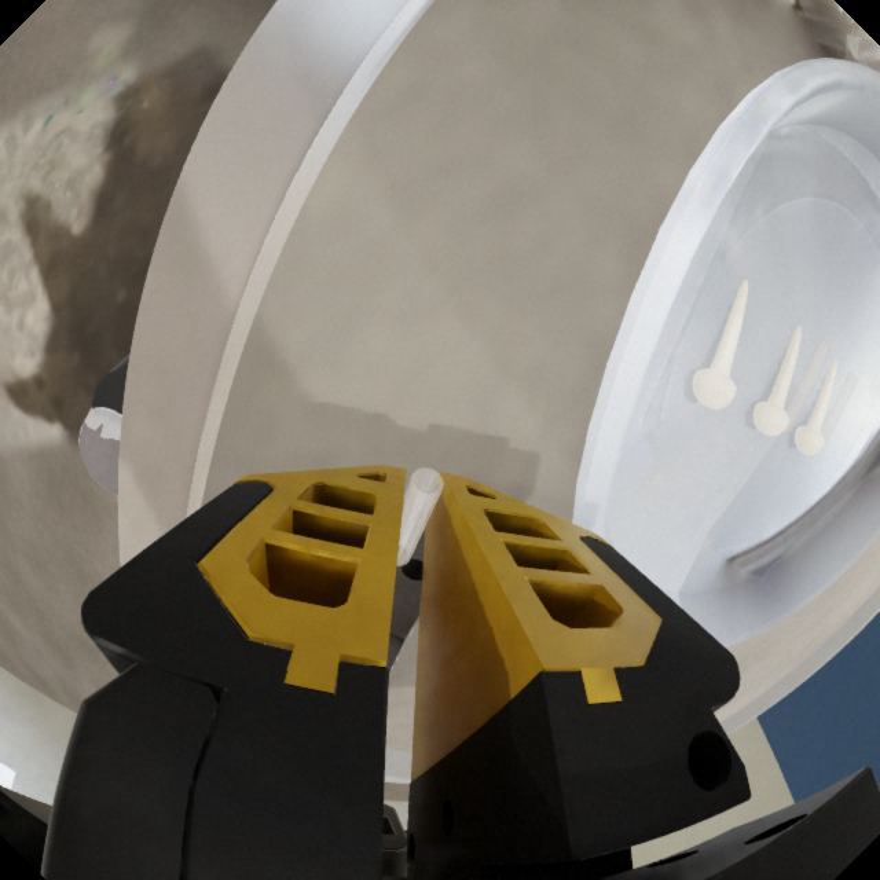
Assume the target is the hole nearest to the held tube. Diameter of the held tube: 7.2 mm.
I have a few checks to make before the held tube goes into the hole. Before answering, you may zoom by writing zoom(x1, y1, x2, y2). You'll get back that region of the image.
zoom(320, 430, 470, 580)
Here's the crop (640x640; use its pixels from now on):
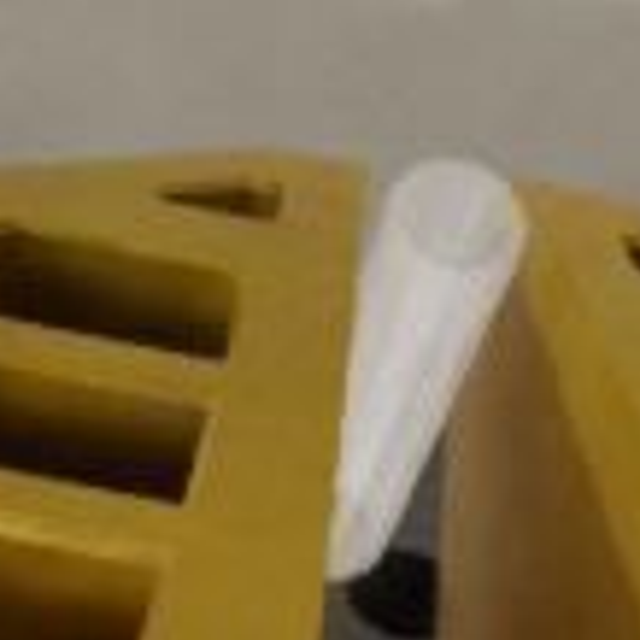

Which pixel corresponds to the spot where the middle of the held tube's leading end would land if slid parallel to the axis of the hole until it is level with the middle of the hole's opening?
(320, 568)

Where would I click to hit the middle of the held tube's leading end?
(333, 530)

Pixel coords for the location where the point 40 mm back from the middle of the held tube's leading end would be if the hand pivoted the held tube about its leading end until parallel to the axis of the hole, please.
(507, 26)

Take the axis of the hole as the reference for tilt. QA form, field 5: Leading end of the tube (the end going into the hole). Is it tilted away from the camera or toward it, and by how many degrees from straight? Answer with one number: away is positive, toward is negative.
23°

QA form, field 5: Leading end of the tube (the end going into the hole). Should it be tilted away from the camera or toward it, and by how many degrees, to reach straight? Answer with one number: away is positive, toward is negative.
-23°

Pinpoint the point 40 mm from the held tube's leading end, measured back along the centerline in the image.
(451, 231)

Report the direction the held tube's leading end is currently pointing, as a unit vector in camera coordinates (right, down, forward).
[-0.23, 0.59, 0.77]

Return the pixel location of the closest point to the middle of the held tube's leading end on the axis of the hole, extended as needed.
(419, 556)

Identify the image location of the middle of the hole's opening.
(404, 594)

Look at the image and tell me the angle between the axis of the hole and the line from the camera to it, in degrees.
44 degrees

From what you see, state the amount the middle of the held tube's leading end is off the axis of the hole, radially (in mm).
6.1 mm
